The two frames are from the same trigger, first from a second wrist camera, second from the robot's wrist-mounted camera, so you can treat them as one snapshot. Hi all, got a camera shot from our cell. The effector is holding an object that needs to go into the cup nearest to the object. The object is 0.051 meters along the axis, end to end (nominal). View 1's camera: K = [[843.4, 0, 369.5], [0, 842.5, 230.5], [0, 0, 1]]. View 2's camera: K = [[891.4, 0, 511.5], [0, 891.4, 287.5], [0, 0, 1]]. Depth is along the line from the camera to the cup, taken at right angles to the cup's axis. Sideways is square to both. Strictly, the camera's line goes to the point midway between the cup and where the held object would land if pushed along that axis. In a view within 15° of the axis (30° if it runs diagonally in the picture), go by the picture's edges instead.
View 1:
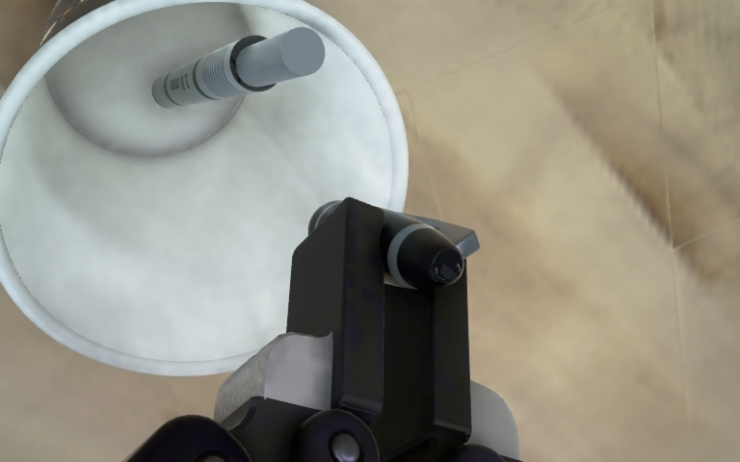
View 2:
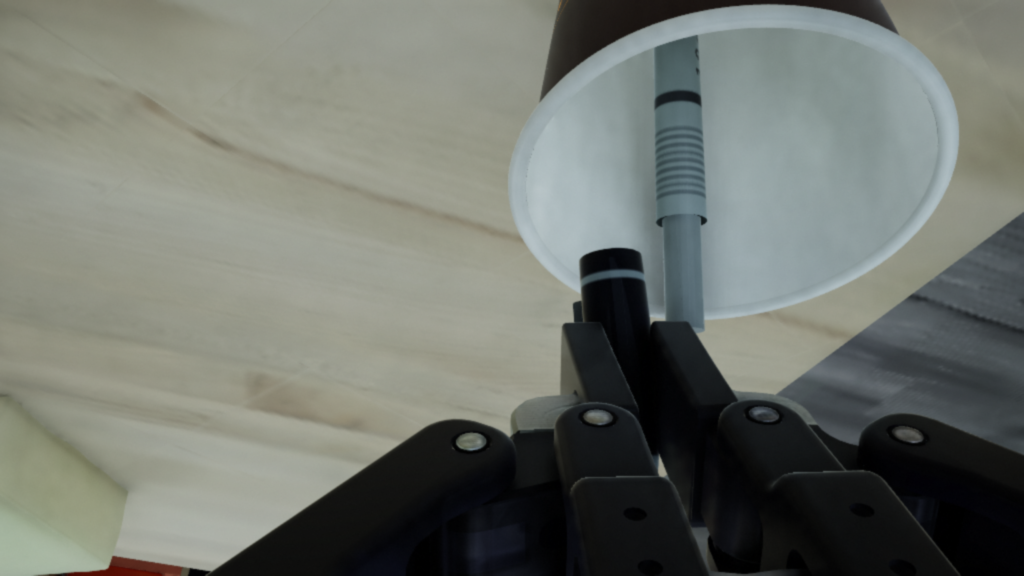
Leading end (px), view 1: (336, 230)
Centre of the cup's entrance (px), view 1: (210, 201)
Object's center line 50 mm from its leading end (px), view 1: (446, 265)
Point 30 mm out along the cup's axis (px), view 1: (239, 273)
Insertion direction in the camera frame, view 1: [-0.32, -0.45, 0.83]
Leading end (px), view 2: (610, 257)
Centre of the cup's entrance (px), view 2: (725, 197)
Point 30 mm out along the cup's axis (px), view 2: (744, 319)
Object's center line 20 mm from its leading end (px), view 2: (619, 354)
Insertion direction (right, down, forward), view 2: [0.03, -0.80, 0.60]
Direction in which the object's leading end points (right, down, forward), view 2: [-0.06, -0.96, 0.28]
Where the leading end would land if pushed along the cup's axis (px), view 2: (608, 214)
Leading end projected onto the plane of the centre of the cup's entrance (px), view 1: (321, 206)

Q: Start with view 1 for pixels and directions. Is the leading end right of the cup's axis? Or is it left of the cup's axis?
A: Right

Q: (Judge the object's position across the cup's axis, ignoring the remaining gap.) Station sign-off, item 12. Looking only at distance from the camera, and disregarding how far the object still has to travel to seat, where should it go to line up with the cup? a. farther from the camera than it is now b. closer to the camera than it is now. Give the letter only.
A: b

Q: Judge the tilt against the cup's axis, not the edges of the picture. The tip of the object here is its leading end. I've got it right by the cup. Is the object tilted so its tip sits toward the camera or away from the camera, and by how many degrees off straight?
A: Tip away from the camera, 18°

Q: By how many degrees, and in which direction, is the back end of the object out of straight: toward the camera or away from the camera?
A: 18°, toward the camera

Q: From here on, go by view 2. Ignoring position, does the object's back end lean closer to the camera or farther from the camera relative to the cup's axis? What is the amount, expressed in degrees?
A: Farther, 21°

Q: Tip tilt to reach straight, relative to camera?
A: 21° away from the camera.
